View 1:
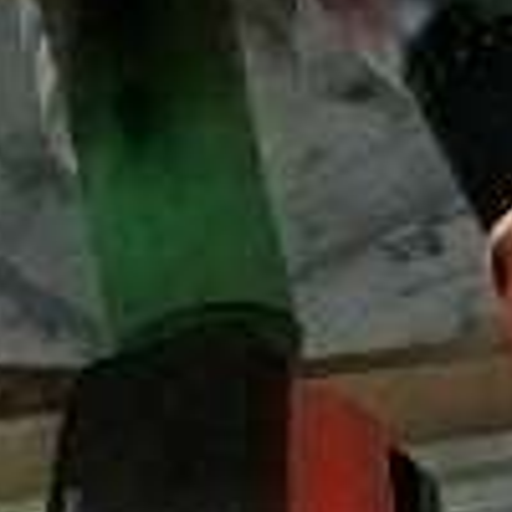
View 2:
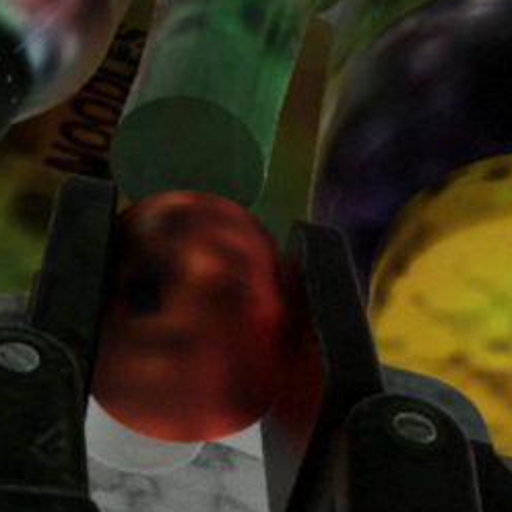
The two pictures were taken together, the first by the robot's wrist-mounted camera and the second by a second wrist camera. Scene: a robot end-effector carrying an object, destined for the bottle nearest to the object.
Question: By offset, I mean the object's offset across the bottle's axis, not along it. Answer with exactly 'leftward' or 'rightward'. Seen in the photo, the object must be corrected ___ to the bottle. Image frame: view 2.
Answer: leftward

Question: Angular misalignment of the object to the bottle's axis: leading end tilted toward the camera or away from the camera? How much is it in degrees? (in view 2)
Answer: Away, 7°

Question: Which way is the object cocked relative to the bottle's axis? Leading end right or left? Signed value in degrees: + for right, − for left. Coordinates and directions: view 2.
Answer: -7

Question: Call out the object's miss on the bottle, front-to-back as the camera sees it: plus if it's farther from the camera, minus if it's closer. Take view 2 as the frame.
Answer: +6 mm

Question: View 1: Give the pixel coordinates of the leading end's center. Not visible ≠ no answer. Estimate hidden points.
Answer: [259, 449]

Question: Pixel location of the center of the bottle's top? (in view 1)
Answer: [208, 357]

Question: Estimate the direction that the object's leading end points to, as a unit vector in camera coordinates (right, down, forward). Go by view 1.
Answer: [0.00, -0.74, 0.68]

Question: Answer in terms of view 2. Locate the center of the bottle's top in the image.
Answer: [187, 165]

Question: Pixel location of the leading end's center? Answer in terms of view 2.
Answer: [187, 274]

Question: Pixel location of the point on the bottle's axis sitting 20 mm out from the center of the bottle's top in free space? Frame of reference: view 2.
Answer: [160, 258]

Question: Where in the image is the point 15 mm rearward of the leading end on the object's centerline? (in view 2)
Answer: [185, 347]

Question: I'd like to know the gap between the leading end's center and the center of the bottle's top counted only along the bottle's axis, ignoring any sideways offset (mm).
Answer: 15 mm

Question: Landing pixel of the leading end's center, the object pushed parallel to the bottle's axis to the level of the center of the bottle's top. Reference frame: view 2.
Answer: [205, 205]

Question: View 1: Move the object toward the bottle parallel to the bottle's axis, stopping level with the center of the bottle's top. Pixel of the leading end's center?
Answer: [231, 321]

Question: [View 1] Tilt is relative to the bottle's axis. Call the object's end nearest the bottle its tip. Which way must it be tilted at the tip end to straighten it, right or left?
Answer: left

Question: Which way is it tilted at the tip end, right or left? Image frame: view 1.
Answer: right
